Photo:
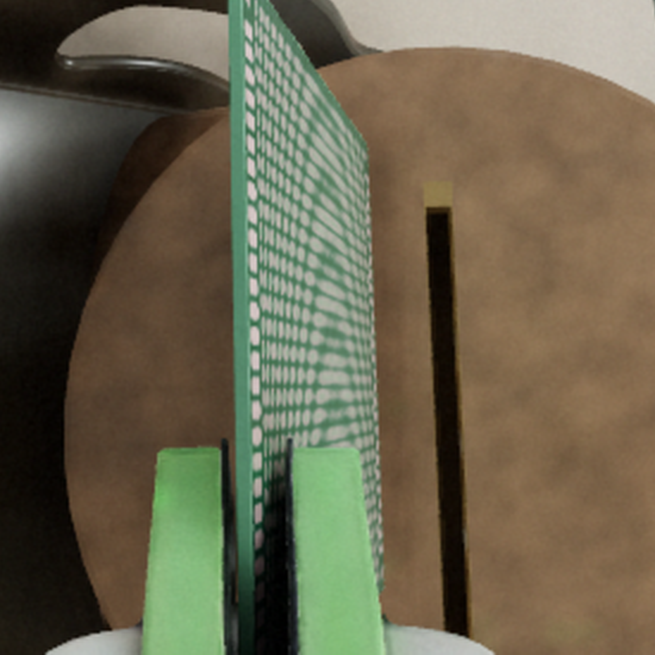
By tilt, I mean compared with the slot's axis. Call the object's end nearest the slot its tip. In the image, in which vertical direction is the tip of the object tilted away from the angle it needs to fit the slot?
Down
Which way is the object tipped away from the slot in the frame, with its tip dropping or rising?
dropping
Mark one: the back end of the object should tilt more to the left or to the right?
right
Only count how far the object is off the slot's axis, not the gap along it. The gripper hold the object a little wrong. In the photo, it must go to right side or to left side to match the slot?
Right side
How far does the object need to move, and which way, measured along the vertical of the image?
13.3 mm toward the bottom
